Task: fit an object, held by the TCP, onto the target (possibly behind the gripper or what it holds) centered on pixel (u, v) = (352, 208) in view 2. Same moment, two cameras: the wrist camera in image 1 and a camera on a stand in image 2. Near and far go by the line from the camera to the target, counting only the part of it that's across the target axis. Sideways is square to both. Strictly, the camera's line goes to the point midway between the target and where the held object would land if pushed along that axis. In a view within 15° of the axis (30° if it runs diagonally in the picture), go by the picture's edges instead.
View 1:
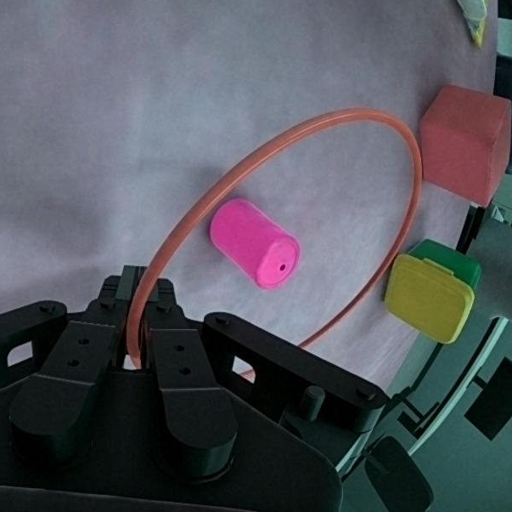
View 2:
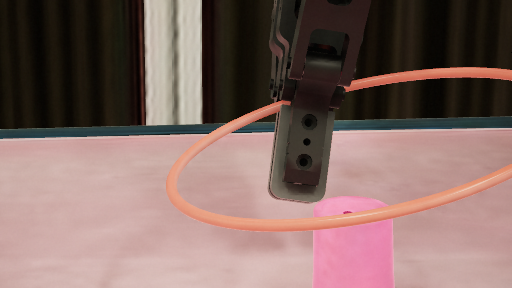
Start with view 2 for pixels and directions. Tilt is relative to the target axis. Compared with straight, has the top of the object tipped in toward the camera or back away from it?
It has tipped 3 degrees in toward the camera.
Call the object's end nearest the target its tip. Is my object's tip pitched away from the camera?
Yes.
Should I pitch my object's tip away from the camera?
No.
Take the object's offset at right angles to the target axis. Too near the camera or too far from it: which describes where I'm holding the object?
Too far from it.
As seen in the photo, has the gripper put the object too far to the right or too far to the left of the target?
It has put it too far to the right.
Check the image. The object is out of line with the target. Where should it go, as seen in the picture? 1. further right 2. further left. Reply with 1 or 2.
2
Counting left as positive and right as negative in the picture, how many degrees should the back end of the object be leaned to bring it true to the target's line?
-13°
